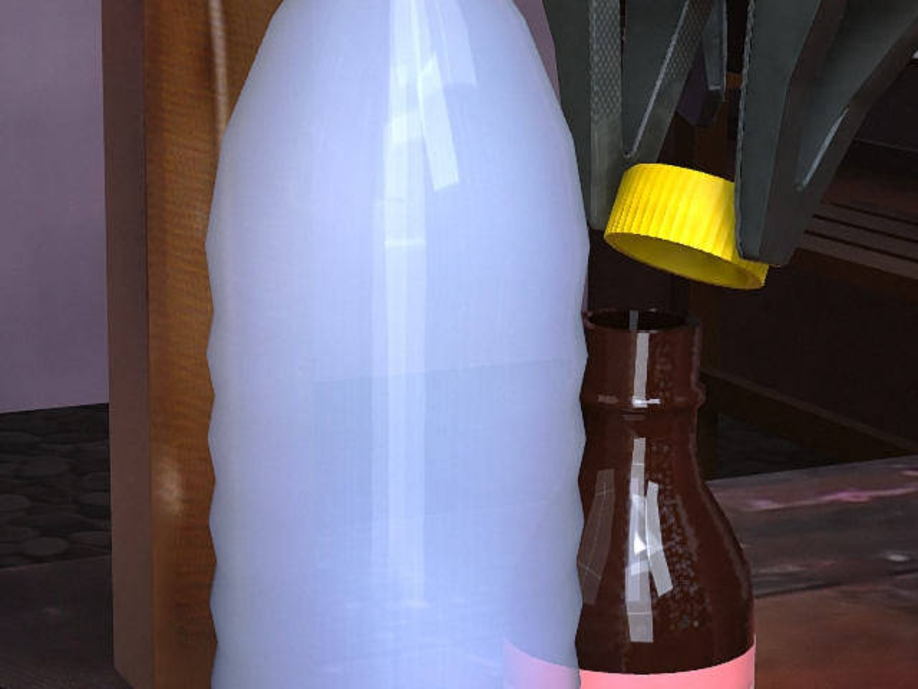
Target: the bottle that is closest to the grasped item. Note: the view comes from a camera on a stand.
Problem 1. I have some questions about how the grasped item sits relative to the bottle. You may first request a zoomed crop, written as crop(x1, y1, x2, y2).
crop(460, 80, 820, 440)
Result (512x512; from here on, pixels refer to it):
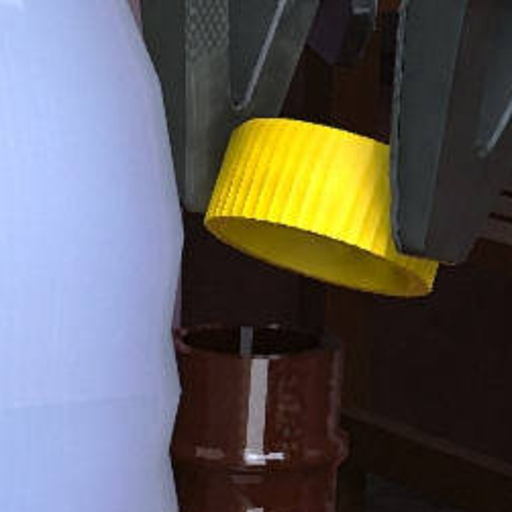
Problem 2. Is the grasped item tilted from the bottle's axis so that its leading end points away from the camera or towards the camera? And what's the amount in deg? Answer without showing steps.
towards, 21°
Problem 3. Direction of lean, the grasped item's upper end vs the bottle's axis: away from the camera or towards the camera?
away
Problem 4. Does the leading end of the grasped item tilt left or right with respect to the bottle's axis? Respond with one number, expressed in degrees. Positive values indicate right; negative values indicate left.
-15
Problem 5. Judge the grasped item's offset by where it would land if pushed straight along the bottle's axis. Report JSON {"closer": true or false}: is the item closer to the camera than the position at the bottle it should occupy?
{"closer": true}
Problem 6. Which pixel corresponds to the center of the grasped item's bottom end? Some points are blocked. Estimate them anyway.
(316, 256)
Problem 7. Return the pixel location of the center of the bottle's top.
(251, 340)
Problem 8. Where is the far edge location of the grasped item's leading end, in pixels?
(303, 275)
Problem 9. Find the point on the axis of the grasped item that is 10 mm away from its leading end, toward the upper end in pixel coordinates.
(338, 185)
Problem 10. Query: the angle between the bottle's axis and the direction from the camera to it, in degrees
79°
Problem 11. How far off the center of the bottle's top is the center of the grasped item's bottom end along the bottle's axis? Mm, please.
13.5 mm
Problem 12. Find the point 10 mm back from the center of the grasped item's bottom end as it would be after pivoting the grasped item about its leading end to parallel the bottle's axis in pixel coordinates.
(319, 181)
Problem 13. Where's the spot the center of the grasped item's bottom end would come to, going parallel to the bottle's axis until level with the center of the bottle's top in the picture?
(313, 356)
